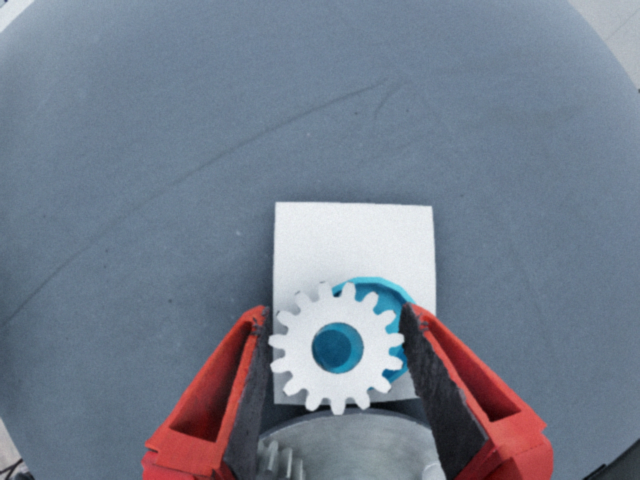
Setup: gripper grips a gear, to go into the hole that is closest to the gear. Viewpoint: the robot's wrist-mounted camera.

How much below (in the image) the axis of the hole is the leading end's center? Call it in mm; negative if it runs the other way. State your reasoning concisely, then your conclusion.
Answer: Leading end at (331, 348), hole at (367, 335)
Gap along the axis ≈ 9.5 mm
Pushed straight in, it lands at (329, 343)
Its miss has a component of 7.5 px toward the bottom of the picture
Scale that way ≈ 2.3 px/mm
Offset = 7.5 / 2.3 = 3.3 mm
Answer: 3.3
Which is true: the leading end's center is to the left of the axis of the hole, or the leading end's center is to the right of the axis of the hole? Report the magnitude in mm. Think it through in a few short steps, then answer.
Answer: Leading end at (331, 348), hole at (367, 335)
Gap along the axis ≈ 9.5 mm
Pushed straight in, it lands at (329, 343)
Its miss has a component of 37.7 px to the left
Scale that way ≈ 2.37 px/mm
Offset = 37.7 / 2.37 = 15.9 mm
Answer: left, 15.9 mm
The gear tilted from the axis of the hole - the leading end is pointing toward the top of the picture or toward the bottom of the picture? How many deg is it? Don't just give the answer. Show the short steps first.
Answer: Leading end at (331, 348)
20 mm back along its center line: (336, 348)
If it were straight, that would be at (336, 362)
The difference has a component of 14.1 px toward the top of the picture
At about 2.99 px/mm, that's 14.1 / 2.99 = 4.7 mm
Its rear end leans asin(4.7 / 20) = 14° that way, so its leading end points toward the bottom of the picture
Answer: down, 14°
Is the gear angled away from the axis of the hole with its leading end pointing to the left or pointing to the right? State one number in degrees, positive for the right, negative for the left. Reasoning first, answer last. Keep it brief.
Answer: Leading end at (331, 348)
20 mm back along its center line: (336, 348)
If it were straight, that would be at (336, 362)
The difference has a component of 0.4 px to the left
At about 3.16 px/mm, that's 0.4 / 3.16 = 0.1 mm
Its rear end leans asin(0.1 / 20) = 0° that way
Answer: 0
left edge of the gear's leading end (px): (276, 348)
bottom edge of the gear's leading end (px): (332, 402)
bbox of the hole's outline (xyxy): [314, 282, 417, 384]
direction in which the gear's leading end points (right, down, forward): [-0.03, 0.38, 0.92]
